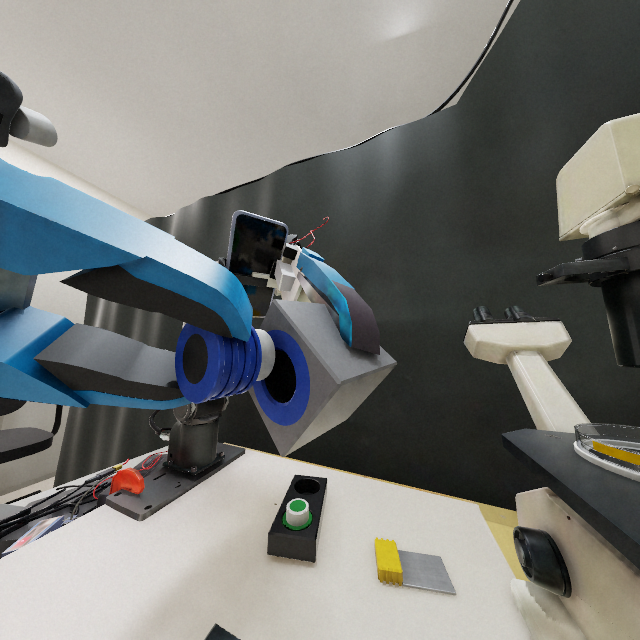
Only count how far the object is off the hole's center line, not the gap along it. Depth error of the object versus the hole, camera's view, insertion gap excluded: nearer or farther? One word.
farther
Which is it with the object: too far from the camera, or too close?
Too far from the camera, 8 mm.
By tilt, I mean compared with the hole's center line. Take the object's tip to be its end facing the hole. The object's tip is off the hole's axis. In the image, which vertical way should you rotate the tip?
Up
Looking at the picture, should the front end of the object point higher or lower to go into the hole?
higher
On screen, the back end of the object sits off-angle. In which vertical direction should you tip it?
Down
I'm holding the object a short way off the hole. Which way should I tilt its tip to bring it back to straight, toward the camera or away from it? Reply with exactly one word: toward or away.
toward
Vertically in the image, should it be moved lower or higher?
Lower
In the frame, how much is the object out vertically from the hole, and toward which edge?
15 mm, toward the top edge
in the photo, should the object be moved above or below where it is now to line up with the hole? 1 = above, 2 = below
2
